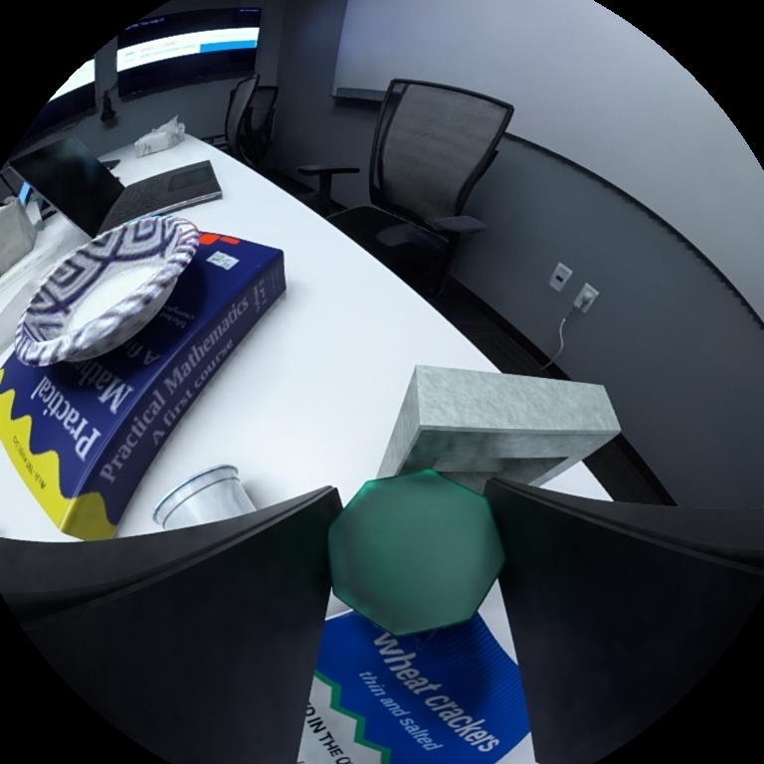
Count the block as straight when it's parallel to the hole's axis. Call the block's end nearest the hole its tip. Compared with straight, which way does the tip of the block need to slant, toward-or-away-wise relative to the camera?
Toward the camera
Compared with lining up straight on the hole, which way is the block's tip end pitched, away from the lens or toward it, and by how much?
Away from the lens, 6°
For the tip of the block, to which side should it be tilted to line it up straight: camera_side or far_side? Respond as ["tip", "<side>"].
["tip", "camera_side"]
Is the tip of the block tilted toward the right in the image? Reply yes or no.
no
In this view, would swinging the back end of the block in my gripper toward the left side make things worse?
No
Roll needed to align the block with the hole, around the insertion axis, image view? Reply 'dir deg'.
cw 13
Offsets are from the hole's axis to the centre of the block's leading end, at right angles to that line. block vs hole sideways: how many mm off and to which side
23.6 mm, left
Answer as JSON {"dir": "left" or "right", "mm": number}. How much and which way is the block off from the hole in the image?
{"dir": "left", "mm": 23.6}
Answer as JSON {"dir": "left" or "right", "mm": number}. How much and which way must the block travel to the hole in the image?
{"dir": "right", "mm": 23.6}
